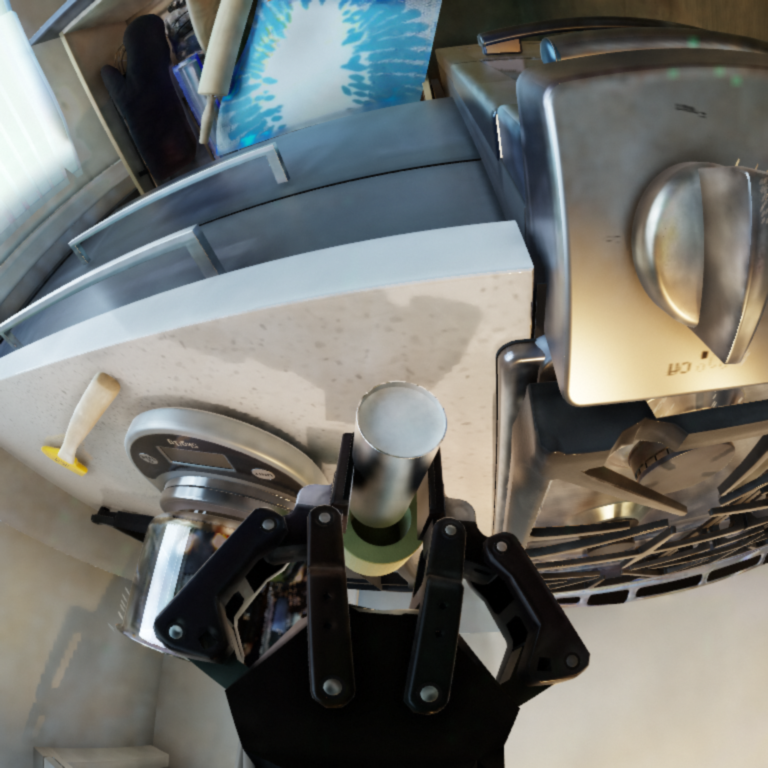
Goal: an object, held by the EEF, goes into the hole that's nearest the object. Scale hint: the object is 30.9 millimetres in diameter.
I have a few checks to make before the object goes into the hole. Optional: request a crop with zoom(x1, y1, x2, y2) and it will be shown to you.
zoom(300, 390, 490, 580)
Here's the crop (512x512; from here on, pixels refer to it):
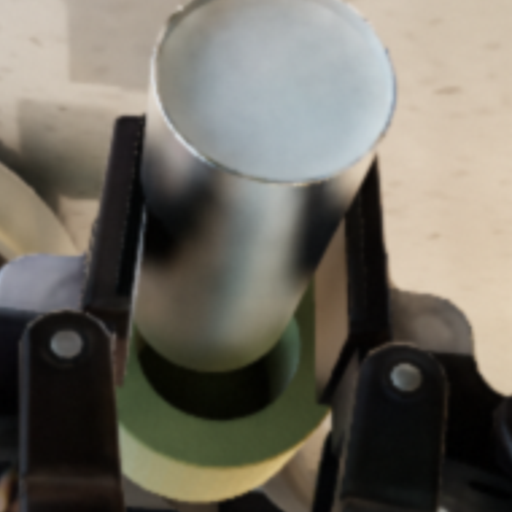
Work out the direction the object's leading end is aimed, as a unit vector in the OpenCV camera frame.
[-0.12, 0.60, 0.79]
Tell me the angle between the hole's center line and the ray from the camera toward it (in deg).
18 degrees
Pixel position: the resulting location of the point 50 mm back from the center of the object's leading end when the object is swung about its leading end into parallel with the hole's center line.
(245,181)
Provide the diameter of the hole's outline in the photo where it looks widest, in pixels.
165 px
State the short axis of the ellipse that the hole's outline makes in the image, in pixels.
154 px
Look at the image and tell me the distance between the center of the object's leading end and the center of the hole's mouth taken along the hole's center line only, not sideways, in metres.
0.0104 m
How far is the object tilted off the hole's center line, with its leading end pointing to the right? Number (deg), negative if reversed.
0
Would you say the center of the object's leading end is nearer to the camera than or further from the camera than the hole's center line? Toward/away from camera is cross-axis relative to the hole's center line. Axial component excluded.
further
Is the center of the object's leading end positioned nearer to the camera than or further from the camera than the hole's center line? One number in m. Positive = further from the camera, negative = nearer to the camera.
0.0049
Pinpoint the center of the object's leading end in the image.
(210,295)
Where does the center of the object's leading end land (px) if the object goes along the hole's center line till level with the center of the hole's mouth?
(205,312)
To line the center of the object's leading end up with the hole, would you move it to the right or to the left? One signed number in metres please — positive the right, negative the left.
0.0044
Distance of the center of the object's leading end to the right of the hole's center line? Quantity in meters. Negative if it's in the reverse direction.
-0.0044
